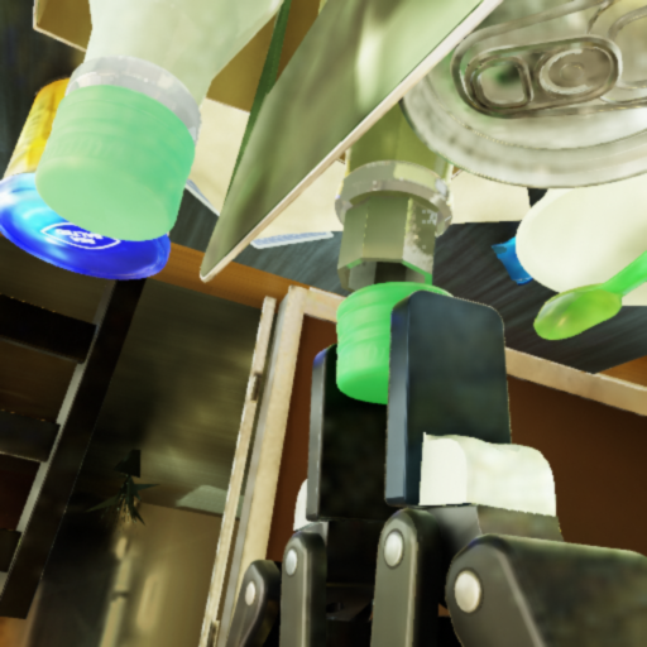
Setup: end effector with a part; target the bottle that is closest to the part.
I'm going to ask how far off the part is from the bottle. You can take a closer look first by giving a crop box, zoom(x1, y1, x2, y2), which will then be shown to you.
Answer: zoom(320, 160, 540, 380)
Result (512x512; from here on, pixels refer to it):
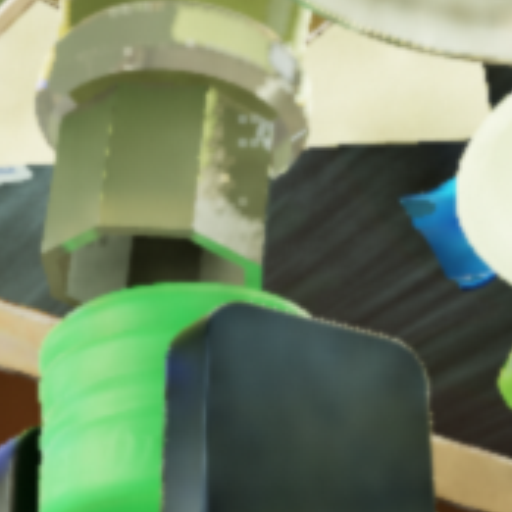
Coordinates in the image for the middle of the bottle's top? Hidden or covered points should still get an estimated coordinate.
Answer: x=152, y=282
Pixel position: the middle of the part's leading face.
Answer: x=184, y=336
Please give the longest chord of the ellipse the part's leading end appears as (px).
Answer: 287 px
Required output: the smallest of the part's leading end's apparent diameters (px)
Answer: 113 px
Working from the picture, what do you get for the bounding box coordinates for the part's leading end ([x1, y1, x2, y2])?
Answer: [41, 275, 328, 388]
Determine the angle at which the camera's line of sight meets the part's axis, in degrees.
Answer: 67°
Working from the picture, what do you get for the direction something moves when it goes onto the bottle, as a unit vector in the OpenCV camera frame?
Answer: [0.14, -0.91, 0.40]
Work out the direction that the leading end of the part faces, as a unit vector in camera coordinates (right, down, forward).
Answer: [0.03, -0.93, 0.37]
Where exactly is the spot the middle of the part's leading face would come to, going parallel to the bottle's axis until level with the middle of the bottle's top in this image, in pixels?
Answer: x=188, y=298
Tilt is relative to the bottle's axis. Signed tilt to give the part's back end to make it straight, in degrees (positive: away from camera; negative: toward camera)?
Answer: -3°
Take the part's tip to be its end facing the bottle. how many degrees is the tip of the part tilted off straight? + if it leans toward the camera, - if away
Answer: +3°
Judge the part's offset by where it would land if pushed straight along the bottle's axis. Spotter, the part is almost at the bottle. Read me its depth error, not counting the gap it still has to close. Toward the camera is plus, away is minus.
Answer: -2.4 mm
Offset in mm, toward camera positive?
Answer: -2.4 mm
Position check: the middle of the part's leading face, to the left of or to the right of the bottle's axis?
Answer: Right
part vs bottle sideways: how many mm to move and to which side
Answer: 3.4 mm, left
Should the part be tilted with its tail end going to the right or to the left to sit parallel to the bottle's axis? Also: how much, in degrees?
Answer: Left, 6°
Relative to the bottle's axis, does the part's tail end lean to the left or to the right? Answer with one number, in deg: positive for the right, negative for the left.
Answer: 6
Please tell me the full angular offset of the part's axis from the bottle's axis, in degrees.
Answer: 7°
